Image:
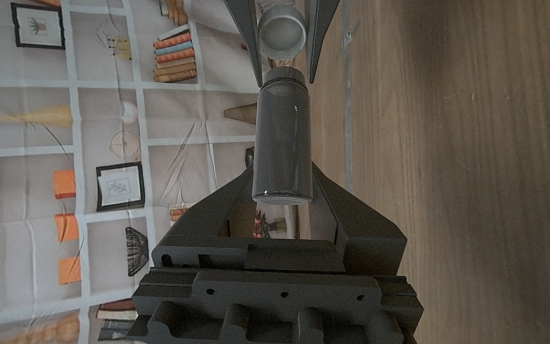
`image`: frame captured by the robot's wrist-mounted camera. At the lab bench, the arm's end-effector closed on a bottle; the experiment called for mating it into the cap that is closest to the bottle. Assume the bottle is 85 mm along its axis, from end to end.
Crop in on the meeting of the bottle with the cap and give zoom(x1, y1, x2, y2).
zoom(130, 0, 380, 250)
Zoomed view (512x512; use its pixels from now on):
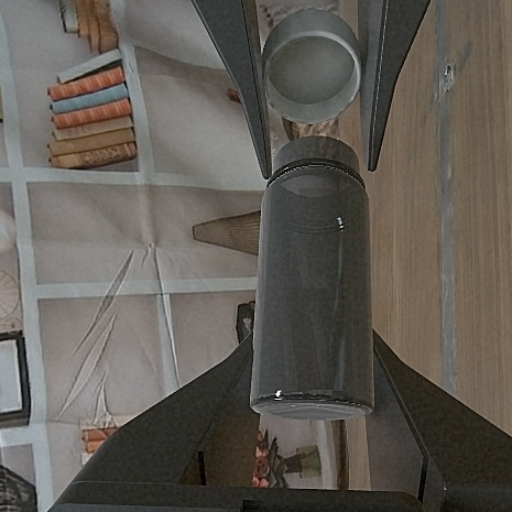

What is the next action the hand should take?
Swing the bottle's tail end 4.3° to the right, pivoting on its leading end. Shift the bottle 0.8 mm to the right and 7.8 mm nearer to the camera. Then slide it straight in.

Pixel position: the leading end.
[315, 169]

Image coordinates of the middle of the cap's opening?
[312, 83]

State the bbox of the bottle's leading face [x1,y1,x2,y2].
[272, 135, 359, 196]

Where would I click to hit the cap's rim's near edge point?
[308, 37]

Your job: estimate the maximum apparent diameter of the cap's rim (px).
91 px

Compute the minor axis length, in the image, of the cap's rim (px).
83 px

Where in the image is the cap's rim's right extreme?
[357, 78]

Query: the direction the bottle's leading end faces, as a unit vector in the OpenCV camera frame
[0.03, -0.96, 0.29]

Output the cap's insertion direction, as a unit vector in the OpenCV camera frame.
[-0.04, -0.94, 0.33]

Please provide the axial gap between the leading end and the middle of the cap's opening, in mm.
31.0 mm

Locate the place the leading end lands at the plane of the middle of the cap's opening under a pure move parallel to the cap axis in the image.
[311, 102]

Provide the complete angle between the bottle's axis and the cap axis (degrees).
4.7°
